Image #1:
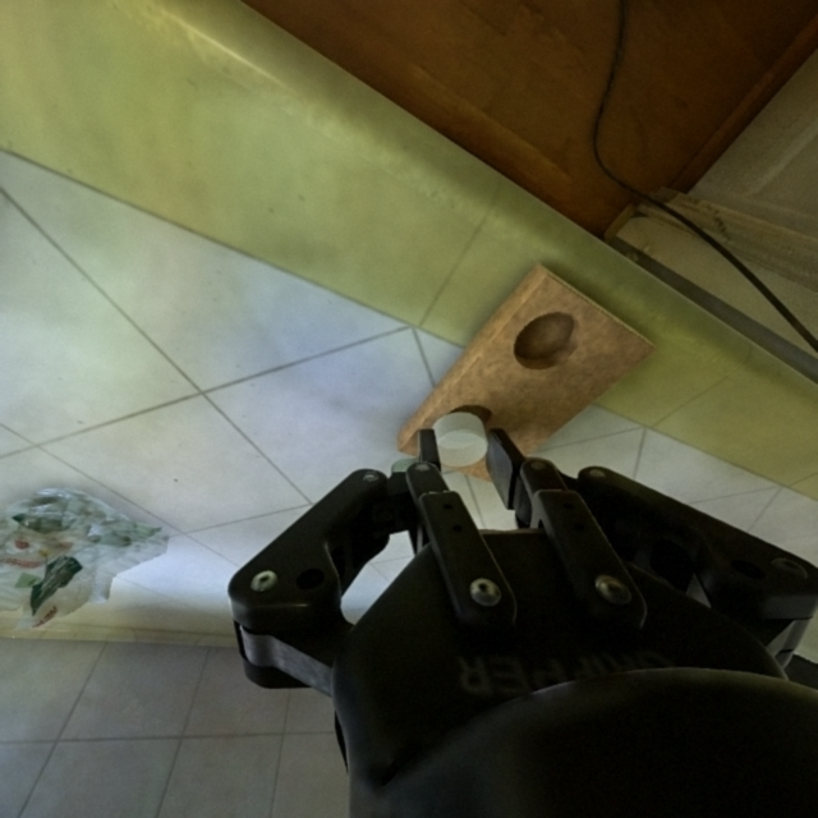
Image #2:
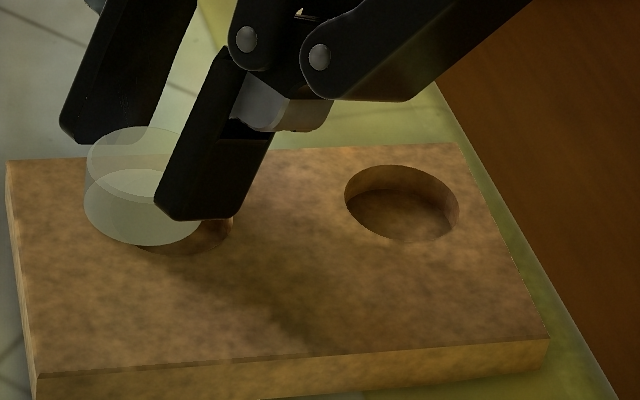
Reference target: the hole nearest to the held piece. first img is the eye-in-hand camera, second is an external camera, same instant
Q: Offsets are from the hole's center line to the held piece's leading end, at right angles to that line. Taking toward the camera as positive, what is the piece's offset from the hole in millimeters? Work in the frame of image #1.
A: -3 mm

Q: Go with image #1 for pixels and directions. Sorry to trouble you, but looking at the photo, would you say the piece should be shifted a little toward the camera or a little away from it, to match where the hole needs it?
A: toward

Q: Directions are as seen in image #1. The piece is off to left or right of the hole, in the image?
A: Left

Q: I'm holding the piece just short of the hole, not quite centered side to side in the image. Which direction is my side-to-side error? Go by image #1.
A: Leftward.
